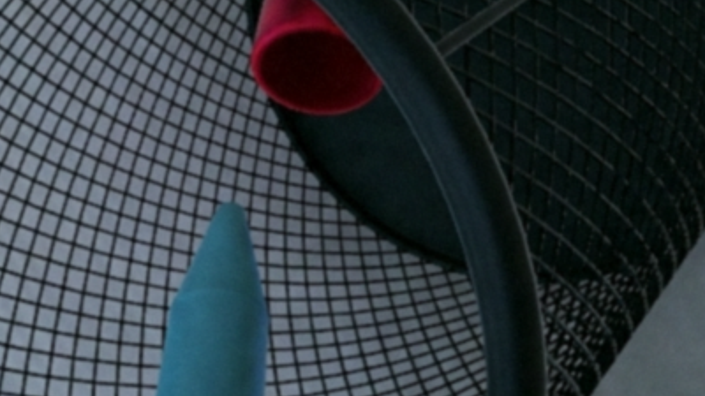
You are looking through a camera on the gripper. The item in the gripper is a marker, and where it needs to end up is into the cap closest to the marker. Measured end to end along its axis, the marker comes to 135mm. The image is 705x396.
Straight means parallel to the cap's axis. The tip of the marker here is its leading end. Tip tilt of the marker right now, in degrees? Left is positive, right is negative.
+4°

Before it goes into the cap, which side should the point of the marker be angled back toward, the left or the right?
It should be angled back toward the right.

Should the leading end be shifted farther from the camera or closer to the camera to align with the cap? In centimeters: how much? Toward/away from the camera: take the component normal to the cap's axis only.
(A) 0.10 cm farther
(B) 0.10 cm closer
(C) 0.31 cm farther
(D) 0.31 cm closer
D

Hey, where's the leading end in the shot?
(231,207)

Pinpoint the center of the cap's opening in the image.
(316,71)

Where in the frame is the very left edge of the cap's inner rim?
(260,61)

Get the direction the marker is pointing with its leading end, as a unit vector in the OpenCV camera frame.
[0.13, -0.79, 0.60]

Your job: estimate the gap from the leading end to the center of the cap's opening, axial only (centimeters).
2.06

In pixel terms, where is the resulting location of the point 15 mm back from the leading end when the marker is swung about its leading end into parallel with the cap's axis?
(211,313)

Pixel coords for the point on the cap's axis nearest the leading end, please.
(295,202)
